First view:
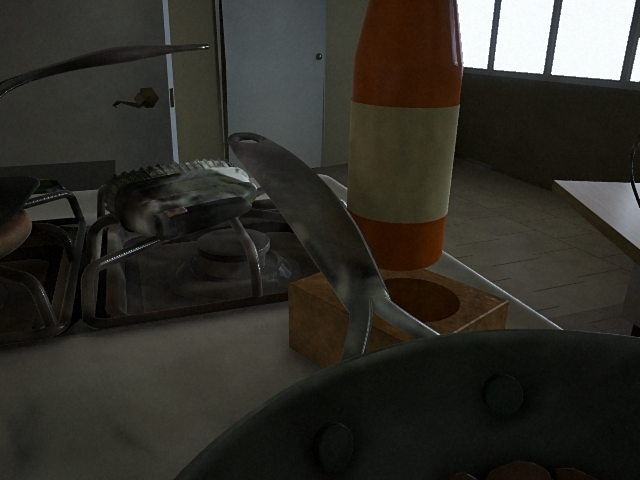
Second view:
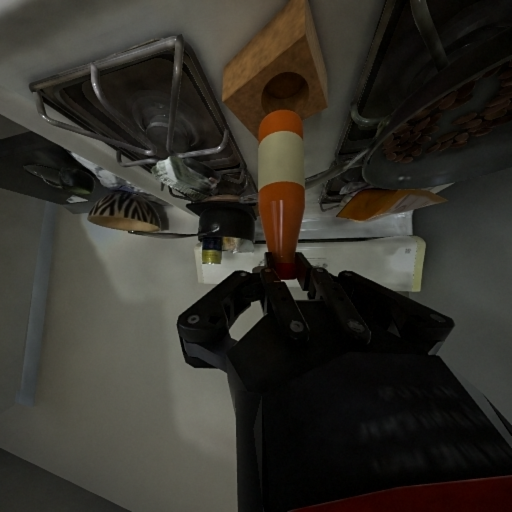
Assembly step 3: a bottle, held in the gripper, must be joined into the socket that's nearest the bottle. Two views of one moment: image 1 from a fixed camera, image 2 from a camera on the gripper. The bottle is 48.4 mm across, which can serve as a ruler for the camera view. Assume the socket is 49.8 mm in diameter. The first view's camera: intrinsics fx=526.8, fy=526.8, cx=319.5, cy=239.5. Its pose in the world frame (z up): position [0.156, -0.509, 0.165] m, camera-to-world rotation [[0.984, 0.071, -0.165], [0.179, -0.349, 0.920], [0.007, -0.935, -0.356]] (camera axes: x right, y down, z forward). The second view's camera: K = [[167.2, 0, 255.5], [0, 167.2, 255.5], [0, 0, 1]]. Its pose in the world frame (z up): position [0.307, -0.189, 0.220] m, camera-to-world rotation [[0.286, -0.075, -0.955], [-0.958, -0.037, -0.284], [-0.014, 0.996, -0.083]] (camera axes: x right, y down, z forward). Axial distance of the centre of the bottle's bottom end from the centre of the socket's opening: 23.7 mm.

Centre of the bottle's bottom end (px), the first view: [392, 254]
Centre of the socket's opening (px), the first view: [410, 298]
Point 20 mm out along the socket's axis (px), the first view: [413, 262]
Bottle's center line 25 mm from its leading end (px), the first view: [396, 206]
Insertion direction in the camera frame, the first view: [-0.01, 0.93, 0.36]
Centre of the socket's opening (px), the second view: [284, 99]
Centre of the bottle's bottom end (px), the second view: [280, 128]
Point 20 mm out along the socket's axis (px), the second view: [284, 117]
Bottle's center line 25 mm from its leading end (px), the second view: [280, 149]
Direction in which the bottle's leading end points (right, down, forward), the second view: [0.00, -1.00, 0.10]
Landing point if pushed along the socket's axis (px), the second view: [280, 108]
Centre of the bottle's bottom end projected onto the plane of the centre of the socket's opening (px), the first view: [390, 296]
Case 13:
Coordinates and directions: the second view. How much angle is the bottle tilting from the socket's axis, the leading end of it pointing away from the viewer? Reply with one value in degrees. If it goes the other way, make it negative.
1
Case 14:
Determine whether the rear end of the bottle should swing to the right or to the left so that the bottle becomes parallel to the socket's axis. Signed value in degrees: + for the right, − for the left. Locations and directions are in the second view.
-1
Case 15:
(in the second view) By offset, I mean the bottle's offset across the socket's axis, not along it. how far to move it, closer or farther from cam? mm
closer, 9.3 mm
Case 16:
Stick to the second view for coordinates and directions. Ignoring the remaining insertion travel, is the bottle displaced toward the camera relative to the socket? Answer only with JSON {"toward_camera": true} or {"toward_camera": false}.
{"toward_camera": false}
